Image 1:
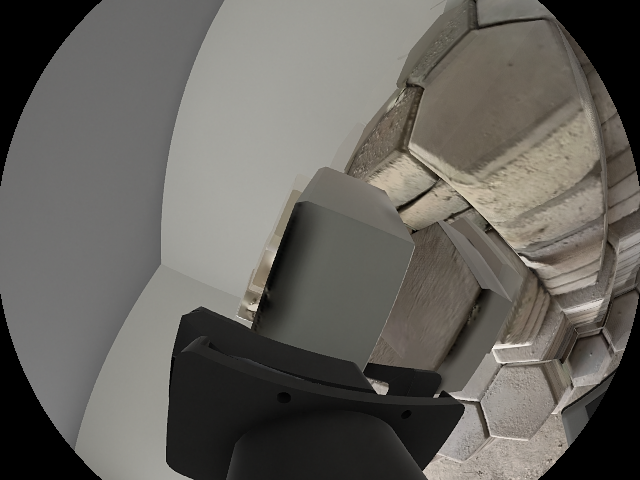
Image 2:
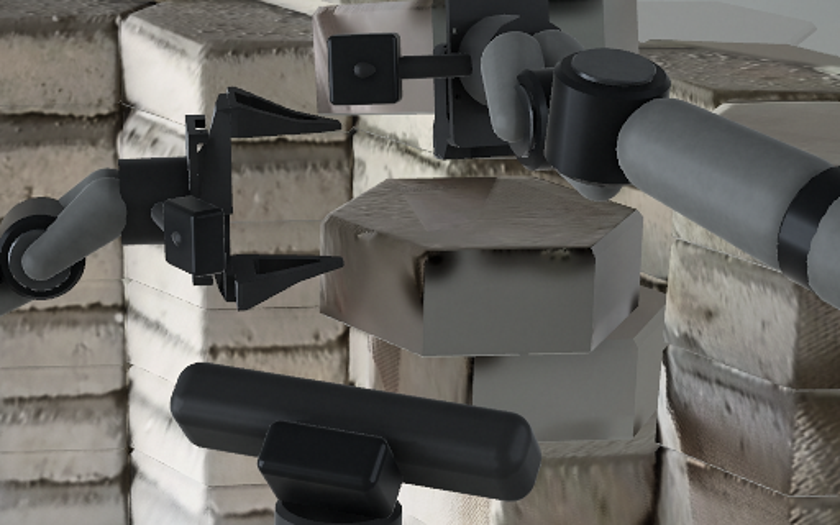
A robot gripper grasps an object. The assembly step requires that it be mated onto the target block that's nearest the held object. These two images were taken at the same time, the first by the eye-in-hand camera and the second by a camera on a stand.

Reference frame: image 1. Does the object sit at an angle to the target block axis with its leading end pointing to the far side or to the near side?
Near side
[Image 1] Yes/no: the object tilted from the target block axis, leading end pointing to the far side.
No
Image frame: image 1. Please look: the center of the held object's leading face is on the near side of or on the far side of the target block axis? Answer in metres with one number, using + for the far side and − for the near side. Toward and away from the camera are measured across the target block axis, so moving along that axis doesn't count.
-0.0107
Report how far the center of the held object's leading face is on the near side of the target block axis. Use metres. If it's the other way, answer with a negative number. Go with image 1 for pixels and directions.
0.0107
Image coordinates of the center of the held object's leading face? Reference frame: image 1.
[349, 296]
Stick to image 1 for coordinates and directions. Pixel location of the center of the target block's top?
[401, 304]
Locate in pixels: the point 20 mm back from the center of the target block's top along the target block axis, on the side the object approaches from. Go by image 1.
[389, 300]
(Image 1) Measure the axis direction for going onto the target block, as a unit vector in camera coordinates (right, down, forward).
[0.89, 0.38, 0.26]
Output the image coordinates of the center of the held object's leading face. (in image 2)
[481, 106]
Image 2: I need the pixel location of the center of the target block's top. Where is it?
[484, 211]
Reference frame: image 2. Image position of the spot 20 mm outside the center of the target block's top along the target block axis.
[485, 183]
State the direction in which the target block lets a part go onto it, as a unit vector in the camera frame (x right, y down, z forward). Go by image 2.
[-0.03, 0.96, 0.28]
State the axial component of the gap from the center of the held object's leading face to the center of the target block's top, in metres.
0.0773 m
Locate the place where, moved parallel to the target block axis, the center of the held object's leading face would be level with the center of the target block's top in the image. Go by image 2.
[477, 215]
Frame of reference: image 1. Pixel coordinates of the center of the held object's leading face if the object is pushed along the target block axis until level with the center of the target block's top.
[404, 313]
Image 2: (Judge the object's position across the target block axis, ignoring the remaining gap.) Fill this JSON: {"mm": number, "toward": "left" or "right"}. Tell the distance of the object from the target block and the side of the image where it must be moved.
{"mm": 4.7, "toward": "right"}
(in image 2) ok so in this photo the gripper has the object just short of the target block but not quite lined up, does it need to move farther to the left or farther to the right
farther to the right
